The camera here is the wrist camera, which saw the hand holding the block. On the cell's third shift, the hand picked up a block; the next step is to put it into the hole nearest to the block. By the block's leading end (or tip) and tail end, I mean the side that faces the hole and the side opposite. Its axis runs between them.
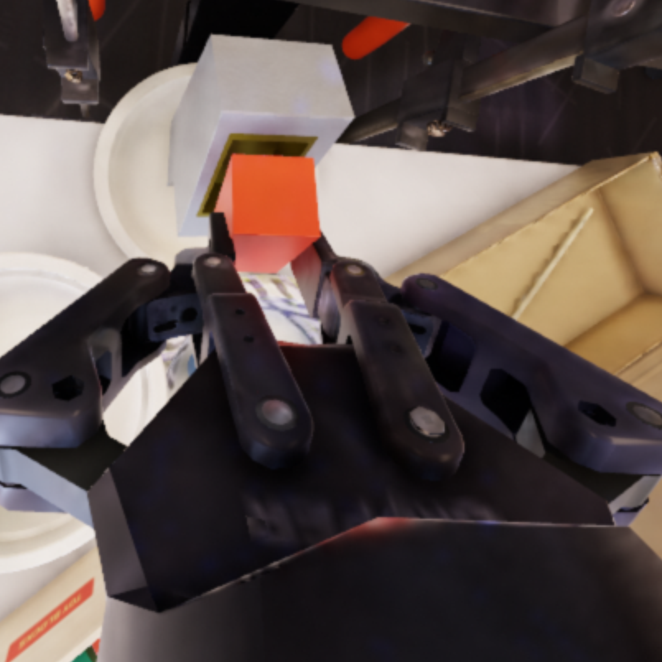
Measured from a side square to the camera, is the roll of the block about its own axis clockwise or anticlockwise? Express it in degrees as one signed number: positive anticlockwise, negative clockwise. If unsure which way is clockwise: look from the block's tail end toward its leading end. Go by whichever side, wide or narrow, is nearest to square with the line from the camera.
-12
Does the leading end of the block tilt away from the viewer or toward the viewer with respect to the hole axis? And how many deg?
5° toward
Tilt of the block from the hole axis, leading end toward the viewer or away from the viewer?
toward
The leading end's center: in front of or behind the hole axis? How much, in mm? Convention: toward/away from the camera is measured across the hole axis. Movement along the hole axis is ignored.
8.4 mm in front
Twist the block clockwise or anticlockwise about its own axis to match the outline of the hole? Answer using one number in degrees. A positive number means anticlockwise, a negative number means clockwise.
-7
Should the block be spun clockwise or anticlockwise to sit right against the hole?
clockwise
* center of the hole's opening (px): (248, 182)
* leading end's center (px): (256, 188)
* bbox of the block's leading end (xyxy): [214, 153, 314, 212]
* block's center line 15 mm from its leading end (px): (257, 222)
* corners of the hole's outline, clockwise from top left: (232, 139), (309, 142), (260, 213), (201, 213)
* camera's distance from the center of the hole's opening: 18.9 cm
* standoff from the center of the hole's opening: 7.8 mm
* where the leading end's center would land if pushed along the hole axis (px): (253, 171)
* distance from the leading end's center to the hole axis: 8.8 mm
